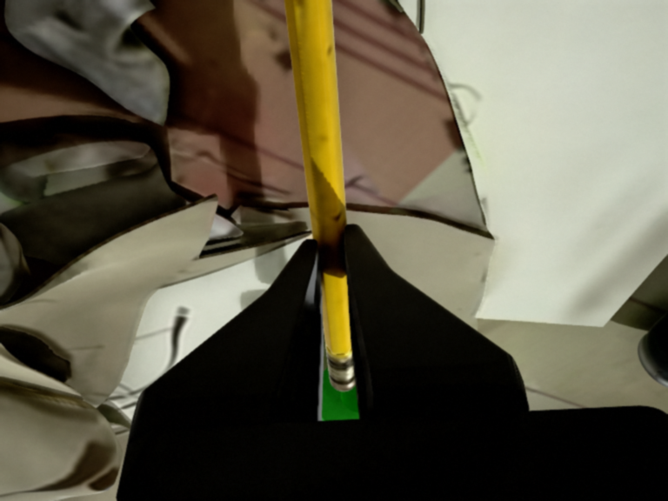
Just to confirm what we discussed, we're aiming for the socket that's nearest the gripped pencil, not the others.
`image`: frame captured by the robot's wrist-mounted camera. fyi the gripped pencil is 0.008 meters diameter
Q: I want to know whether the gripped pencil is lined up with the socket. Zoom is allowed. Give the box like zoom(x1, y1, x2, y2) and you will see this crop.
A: zoom(260, 300, 400, 440)
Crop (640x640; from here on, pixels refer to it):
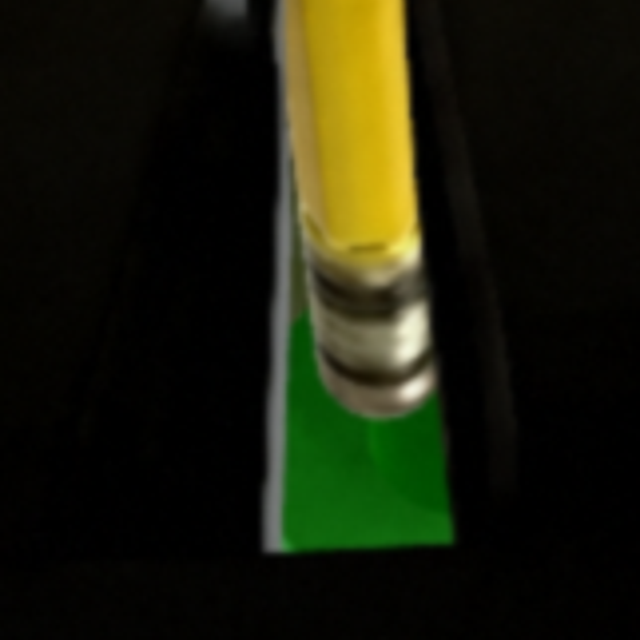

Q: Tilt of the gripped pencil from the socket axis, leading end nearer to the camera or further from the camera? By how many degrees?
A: 1° nearer

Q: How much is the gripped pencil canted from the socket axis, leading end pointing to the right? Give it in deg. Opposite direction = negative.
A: 0

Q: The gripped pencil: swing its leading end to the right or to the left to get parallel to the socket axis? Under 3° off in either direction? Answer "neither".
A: neither

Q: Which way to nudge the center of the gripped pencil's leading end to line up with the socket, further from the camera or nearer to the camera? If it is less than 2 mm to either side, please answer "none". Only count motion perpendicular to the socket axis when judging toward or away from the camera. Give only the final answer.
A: none
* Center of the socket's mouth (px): (466, 427)
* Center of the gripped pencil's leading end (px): (382, 367)
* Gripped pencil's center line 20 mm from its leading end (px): (365, 185)
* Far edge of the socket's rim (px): (458, 341)
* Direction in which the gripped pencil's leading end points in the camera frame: [0.06, 0.65, 0.76]
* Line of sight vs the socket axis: 29°
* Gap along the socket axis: 9 mm
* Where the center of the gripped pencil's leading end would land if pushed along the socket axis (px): (390, 440)
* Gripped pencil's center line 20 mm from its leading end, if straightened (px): (364, 190)
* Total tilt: 1°
